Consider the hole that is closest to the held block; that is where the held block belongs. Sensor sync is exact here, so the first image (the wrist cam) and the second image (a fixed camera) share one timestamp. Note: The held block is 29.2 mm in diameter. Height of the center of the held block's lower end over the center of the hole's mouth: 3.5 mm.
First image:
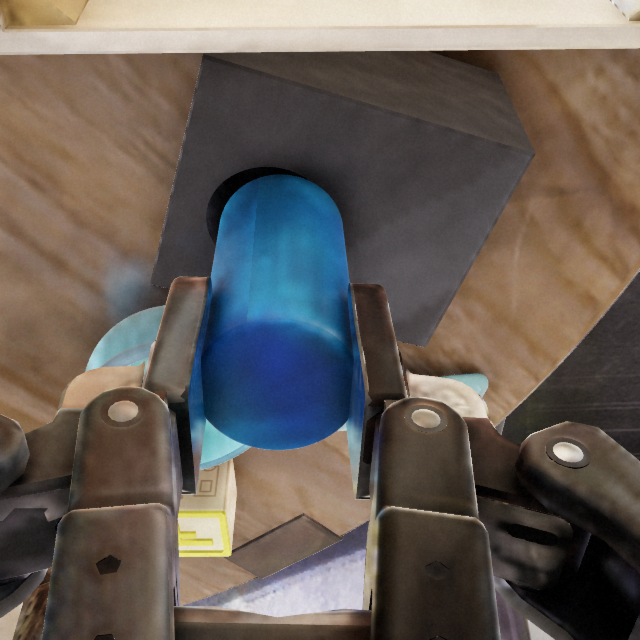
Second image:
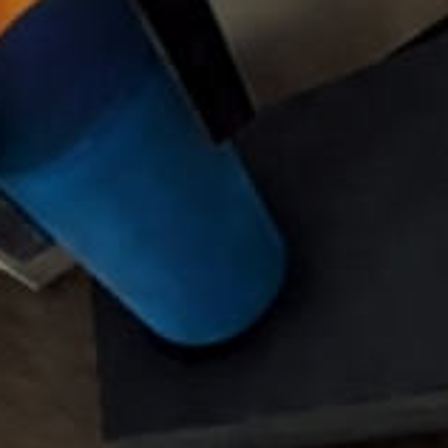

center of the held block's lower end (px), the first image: (281, 230)
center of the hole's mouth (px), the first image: (268, 221)
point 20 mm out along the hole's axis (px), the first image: (266, 272)
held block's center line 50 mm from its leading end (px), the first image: (278, 356)
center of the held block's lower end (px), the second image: (208, 276)
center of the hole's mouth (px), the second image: (198, 289)
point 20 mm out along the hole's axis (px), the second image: (163, 254)
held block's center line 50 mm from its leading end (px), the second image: (85, 119)
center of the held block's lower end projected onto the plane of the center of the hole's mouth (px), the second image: (213, 282)
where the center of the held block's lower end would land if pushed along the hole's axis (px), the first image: (281, 222)
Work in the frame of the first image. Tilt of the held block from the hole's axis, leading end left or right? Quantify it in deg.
0 degrees
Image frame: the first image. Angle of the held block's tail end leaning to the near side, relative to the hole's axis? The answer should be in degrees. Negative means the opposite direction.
7
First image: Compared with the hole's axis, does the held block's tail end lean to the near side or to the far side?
near side
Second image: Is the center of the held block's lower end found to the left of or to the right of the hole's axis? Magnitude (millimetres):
right, 3.0 mm
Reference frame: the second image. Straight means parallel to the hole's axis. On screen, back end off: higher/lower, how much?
Higher, 7°
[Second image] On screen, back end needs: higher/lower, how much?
Lower, 7°
